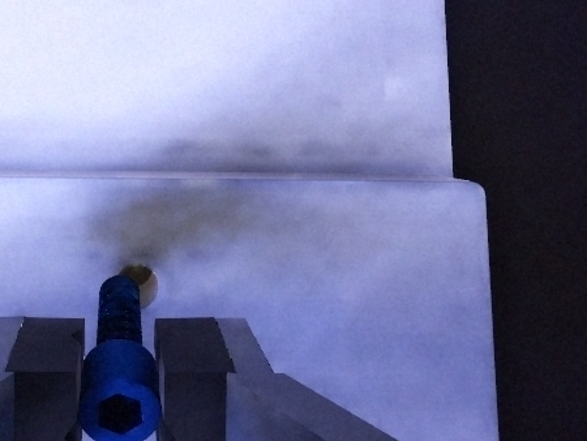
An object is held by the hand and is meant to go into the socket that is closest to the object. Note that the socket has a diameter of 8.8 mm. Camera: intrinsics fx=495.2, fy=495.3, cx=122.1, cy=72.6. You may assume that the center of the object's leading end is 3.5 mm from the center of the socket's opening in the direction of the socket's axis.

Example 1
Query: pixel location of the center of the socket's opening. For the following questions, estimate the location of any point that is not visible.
(136, 286)

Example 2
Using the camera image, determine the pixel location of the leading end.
(119, 291)

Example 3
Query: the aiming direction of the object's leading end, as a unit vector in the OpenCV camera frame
[-0.01, -0.22, 0.98]

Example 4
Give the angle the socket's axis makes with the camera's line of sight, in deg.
18

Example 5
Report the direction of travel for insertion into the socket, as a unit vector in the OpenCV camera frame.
[-0.02, 0.09, 1.00]

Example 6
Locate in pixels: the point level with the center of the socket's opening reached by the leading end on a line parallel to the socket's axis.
(119, 285)

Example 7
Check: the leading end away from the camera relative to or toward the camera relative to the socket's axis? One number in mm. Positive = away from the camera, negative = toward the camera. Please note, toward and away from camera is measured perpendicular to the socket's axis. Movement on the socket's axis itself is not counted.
-0.6

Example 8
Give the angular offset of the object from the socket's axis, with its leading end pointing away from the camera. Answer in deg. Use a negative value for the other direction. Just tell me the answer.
-18

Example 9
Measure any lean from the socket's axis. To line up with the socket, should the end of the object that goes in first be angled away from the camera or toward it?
away

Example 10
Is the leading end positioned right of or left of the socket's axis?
left

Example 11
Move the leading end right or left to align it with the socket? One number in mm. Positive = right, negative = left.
3.6

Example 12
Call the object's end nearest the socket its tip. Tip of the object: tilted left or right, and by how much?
Right by 2°

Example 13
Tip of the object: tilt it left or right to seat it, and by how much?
Left by 2°

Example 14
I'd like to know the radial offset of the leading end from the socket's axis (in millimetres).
3.6
